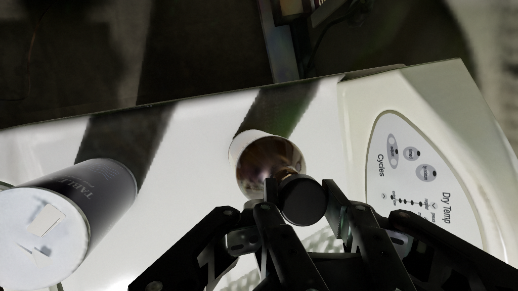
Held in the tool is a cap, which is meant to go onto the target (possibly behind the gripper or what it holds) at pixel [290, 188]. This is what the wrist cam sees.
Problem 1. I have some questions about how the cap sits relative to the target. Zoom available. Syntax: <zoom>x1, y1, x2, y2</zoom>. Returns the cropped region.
<zoom>240, 130, 340, 230</zoom>
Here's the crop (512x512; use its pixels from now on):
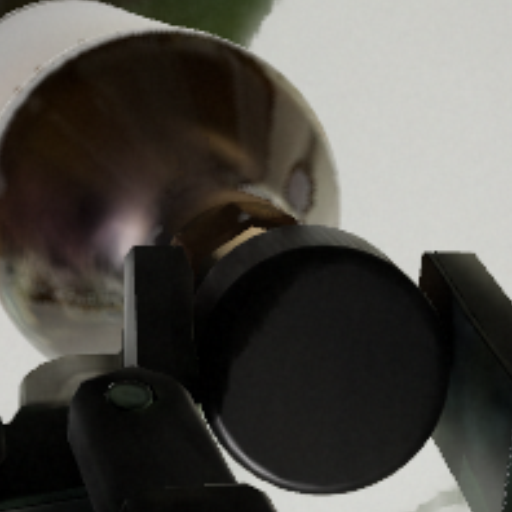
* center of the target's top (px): (261, 302)
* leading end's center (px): (303, 341)
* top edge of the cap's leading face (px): (304, 223)
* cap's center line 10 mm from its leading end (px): (317, 362)
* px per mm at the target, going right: 6.7
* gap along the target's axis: 17.9 mm
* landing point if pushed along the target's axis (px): (261, 301)
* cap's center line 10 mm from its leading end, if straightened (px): (331, 367)
